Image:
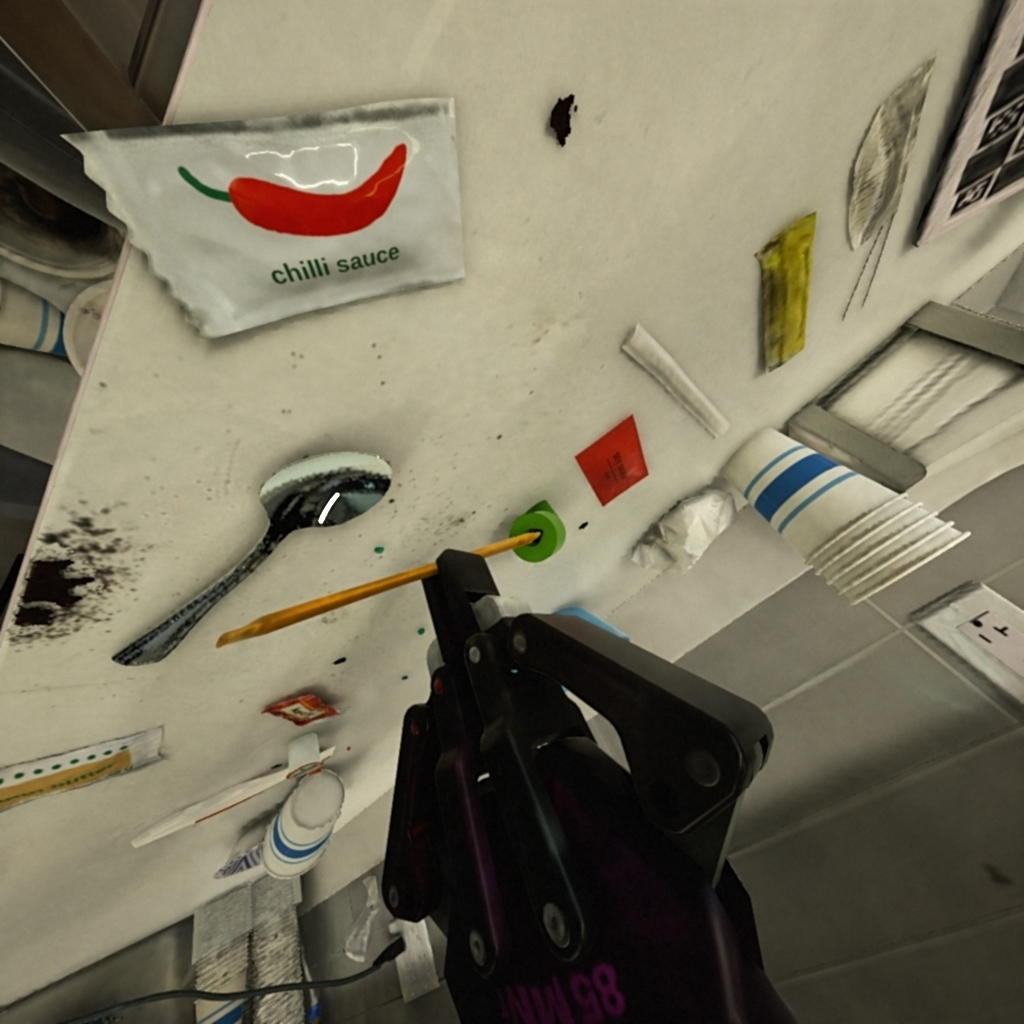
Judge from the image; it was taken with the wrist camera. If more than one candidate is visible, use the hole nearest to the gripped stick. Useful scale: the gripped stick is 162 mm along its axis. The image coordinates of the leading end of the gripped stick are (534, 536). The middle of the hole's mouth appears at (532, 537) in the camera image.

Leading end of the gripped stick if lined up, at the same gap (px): (527, 539)
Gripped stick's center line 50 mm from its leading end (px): (491, 550)
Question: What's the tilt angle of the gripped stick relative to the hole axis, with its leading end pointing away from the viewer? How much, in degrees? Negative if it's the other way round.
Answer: -10
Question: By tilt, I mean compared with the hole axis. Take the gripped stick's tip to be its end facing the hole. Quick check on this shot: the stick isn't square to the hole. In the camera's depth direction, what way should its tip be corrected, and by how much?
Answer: Away from the camera, 10°
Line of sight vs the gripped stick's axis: 27 degrees
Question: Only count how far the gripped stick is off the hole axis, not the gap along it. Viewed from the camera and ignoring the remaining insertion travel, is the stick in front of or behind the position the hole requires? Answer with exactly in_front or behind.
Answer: in_front
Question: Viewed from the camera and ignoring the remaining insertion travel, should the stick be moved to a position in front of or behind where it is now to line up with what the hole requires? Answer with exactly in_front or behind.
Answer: behind
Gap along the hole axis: 10.7 mm
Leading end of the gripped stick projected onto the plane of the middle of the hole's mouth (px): (539, 534)
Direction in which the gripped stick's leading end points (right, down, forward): [0.48, -0.08, 0.87]
